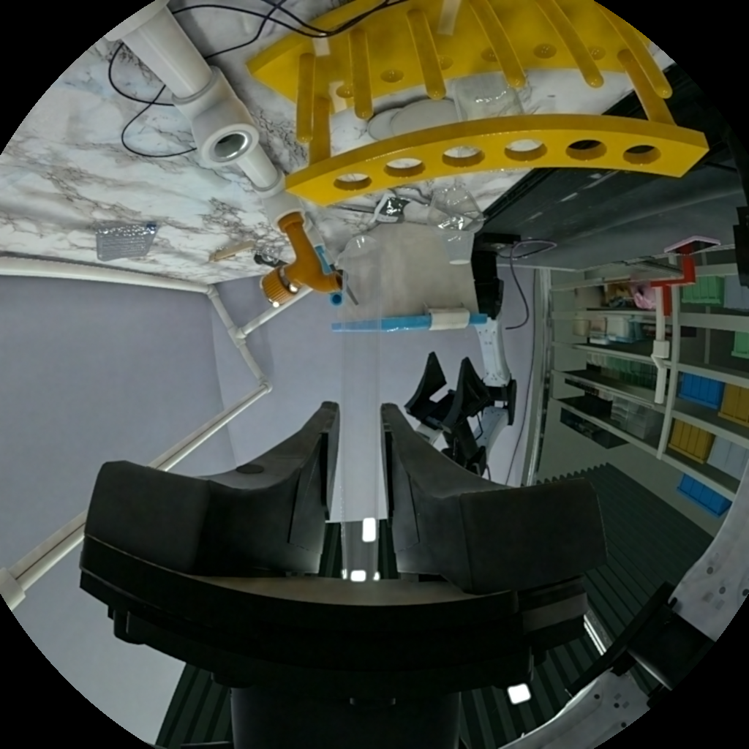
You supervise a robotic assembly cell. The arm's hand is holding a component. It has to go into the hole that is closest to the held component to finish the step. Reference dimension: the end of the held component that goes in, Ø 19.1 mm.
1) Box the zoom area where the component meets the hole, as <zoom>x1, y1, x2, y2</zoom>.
<zoom>230, 130, 460, 360</zoom>
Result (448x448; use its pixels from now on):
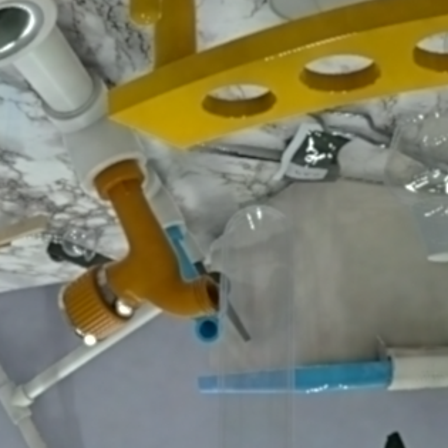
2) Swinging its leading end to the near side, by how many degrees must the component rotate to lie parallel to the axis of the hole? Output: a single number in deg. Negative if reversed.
+12
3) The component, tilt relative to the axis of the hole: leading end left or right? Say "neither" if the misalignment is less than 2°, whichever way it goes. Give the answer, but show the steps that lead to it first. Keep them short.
Leading end at (259, 209)
50 mm back along its center line: (255, 384)
If it were straight, that would be at (271, 386)
The difference has a component of 15.8 px left
At about 3.77 px/mm, that's 15.8 / 3.77 = 4.2 mm
Its rear end leans asin(4.2 / 50) = 5° that way, so its leading end points right
Answer: Right
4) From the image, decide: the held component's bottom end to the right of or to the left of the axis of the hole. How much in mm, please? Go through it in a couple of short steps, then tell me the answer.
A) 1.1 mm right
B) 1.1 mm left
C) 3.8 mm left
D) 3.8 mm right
Leading end at (259, 209), hole at (239, 102)
Gap along the axis ≈ 36.1 mm
Pushed straight in, it lands at (251, 96)
Its miss has a component of 13.2 px right
Scale that way ≈ 3.44 px/mm
Offset = 13.2 / 3.44 = 3.8 mm
Answer: D
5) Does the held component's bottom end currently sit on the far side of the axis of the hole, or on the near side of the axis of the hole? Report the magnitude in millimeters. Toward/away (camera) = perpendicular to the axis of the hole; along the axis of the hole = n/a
Near side, 3.4 mm
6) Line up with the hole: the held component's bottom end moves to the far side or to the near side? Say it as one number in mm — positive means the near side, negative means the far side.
-3.4
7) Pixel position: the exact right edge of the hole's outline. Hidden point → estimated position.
(276, 100)
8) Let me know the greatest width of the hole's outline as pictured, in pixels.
75 px
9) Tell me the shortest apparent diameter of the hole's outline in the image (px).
32 px
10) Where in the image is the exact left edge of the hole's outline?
(201, 105)
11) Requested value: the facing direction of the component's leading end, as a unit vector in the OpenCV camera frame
[0.01, -1.00, 0.03]
